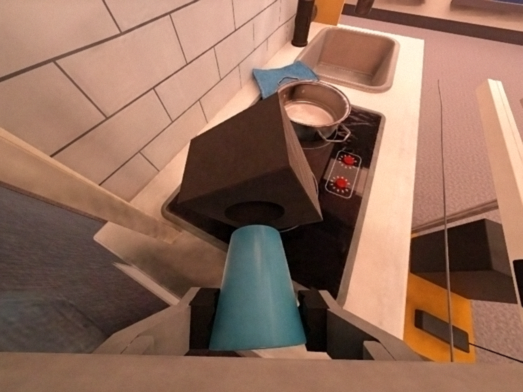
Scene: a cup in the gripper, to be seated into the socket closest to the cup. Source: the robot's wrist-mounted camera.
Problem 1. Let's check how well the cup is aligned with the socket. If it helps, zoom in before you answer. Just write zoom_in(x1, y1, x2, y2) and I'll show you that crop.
zoom_in(150, 180, 350, 380)
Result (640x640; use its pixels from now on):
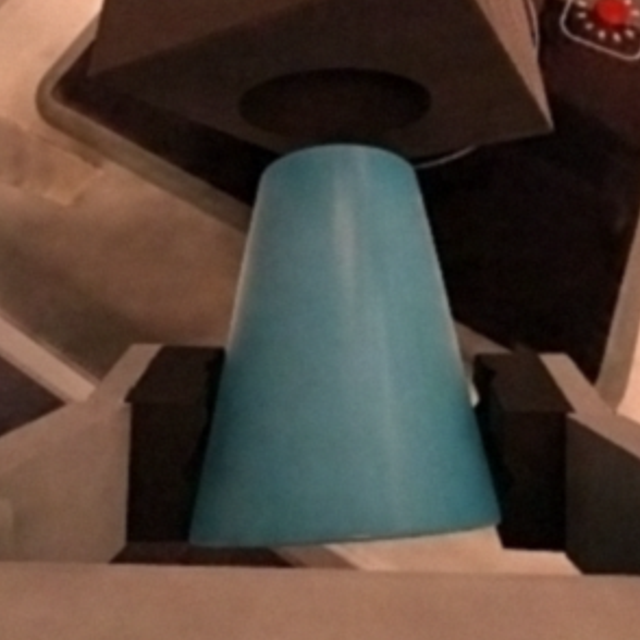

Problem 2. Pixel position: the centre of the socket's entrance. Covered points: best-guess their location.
(335,109)

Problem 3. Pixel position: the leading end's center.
(338,183)

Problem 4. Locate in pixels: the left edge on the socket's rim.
(238,113)

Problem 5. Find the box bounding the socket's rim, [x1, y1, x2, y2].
[237, 68, 431, 139]

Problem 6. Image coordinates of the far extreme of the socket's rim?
(336,139)

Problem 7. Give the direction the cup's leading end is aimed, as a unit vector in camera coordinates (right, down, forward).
[-0.05, -0.76, 0.65]

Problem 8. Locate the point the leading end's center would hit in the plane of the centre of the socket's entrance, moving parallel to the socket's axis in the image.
(336,117)

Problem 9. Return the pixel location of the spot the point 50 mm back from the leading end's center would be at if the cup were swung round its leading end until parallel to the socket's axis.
(348,496)

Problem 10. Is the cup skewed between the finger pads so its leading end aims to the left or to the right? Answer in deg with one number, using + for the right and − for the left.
-3.6

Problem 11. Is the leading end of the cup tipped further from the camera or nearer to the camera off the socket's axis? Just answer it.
further

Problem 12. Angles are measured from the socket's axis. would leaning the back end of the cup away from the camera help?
yes

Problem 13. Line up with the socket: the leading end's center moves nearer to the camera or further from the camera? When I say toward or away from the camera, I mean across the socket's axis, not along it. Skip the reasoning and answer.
nearer

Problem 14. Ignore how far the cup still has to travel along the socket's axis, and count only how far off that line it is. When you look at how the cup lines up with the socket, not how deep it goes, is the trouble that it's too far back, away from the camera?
Yes
